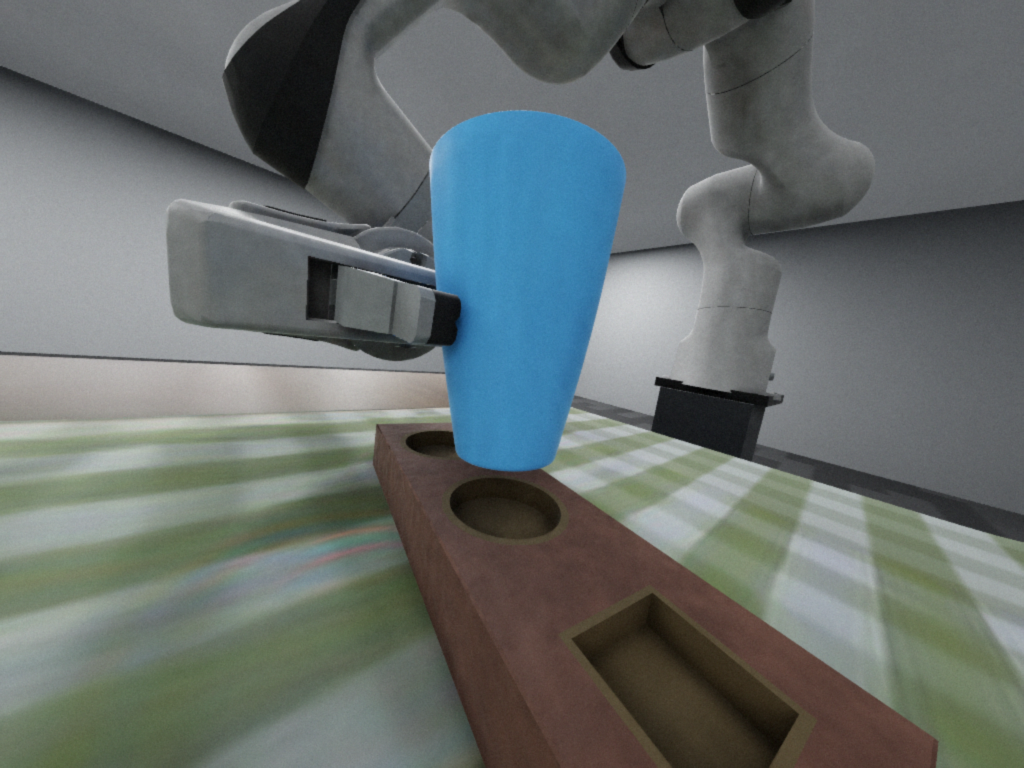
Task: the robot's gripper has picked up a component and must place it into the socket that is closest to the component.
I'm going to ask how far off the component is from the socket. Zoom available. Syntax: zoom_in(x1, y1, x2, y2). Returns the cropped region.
zoom_in(210, 100, 840, 730)
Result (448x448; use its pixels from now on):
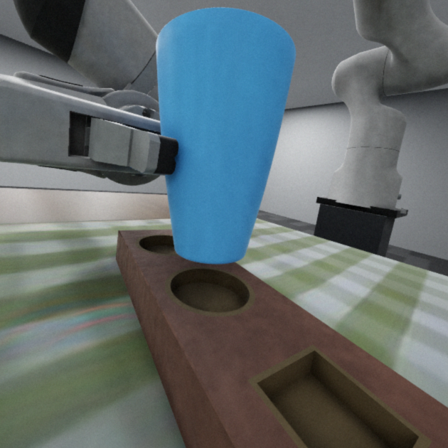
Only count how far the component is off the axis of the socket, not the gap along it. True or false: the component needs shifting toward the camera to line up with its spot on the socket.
True
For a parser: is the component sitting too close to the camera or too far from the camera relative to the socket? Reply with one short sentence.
It is too far from the camera.
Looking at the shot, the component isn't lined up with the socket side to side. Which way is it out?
Left
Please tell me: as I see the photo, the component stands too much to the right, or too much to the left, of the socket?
Too much to the left
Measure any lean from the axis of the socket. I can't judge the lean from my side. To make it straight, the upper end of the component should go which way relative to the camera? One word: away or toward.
toward
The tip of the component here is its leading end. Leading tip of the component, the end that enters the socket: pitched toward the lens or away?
Toward the lens
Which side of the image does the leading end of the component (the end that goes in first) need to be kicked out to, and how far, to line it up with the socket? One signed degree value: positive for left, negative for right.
4°
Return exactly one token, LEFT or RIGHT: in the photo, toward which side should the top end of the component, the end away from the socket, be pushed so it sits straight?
RIGHT
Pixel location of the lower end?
[210, 252]
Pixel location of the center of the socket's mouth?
[210, 286]
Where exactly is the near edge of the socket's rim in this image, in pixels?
[207, 311]
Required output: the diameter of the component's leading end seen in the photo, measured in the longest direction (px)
71 px
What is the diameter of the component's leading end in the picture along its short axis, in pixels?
23 px
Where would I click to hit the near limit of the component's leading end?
[207, 265]
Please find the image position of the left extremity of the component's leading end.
[175, 249]
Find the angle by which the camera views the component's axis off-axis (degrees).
72 degrees
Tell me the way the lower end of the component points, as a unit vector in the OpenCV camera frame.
[-0.08, 0.99, 0.08]
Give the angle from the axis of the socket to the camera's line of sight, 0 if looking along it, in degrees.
61 degrees
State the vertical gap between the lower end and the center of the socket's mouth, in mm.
19.3 mm
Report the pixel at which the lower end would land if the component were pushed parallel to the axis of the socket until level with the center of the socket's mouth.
[205, 281]
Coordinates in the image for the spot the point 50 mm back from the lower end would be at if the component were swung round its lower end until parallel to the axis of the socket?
[222, 169]
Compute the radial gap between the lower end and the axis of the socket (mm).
5.9 mm
